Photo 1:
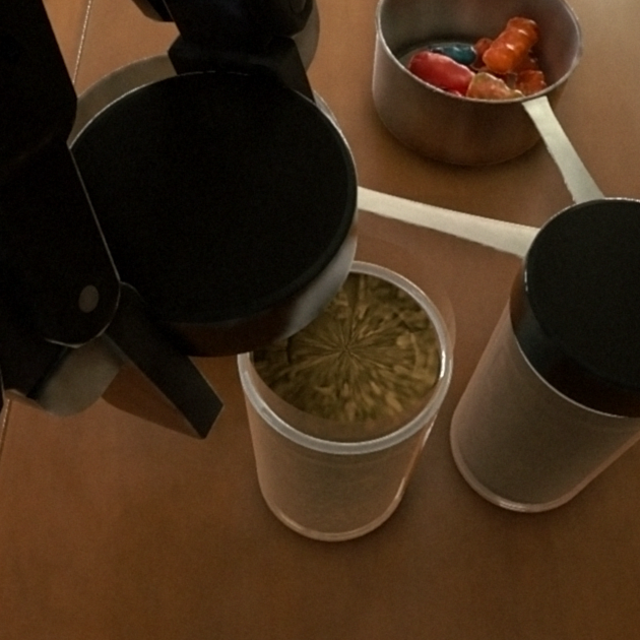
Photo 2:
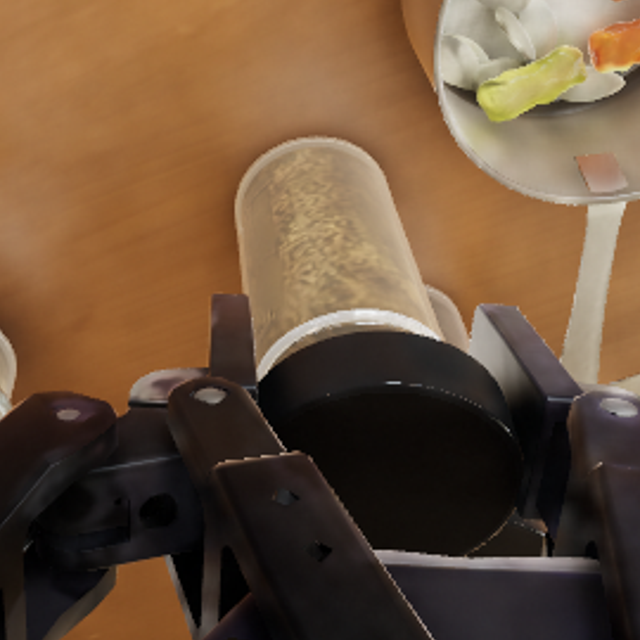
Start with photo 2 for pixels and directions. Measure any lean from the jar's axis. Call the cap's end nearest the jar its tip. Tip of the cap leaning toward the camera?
No

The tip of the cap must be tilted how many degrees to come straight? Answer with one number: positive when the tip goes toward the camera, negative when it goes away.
+2°

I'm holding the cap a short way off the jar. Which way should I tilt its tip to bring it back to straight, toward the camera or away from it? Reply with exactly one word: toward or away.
toward

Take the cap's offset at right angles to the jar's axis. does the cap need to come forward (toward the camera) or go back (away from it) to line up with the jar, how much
back, 22.7 mm

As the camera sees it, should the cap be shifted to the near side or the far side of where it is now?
the far side

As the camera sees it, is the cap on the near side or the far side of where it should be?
the near side

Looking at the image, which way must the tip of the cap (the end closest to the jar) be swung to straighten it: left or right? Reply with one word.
left
